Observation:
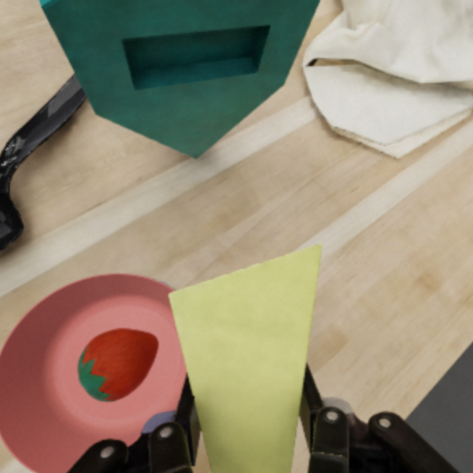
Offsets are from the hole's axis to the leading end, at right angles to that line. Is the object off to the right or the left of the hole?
It's off to the left.
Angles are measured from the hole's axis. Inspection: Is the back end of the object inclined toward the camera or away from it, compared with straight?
The back end is inclined 2.5° toward the camera.
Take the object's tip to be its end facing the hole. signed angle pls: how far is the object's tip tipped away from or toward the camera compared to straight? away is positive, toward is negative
+2.5°
